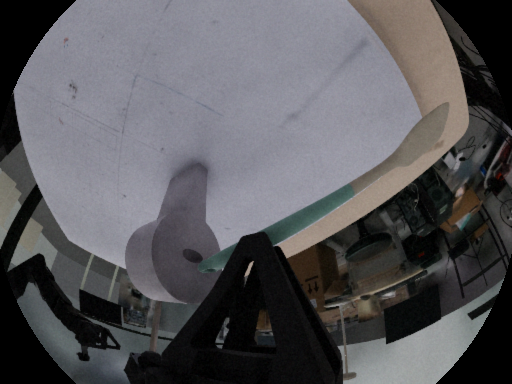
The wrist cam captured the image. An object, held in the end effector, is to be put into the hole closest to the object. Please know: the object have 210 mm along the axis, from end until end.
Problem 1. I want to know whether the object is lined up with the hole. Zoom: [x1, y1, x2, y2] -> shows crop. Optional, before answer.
[140, 220, 240, 320]
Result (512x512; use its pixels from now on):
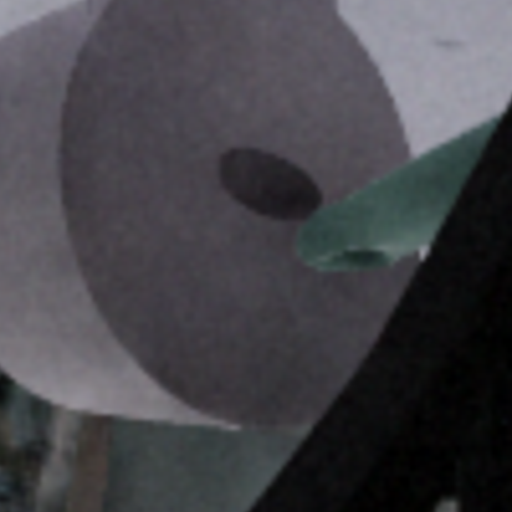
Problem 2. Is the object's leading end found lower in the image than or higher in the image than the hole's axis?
Lower
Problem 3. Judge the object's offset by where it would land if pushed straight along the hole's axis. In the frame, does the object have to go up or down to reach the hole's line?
It has to go up in the frame.
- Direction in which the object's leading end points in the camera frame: [-0.85, 0.50, 0.18]
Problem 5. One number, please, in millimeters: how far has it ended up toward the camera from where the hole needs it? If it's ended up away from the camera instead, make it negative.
+2.9 mm
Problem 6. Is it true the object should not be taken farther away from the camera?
No
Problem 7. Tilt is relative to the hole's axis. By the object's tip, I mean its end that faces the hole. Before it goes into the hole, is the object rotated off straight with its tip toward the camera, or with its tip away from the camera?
It's rotated with its tip toward the camera.
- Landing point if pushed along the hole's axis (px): (272, 261)
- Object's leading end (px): (308, 257)
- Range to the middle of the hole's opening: 13.5 cm
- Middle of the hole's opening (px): (272, 185)
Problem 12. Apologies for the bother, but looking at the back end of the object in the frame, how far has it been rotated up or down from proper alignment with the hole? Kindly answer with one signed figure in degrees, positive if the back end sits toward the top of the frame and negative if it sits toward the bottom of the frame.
+13°
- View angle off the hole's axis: 44°
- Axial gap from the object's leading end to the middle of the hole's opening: 7.1 mm
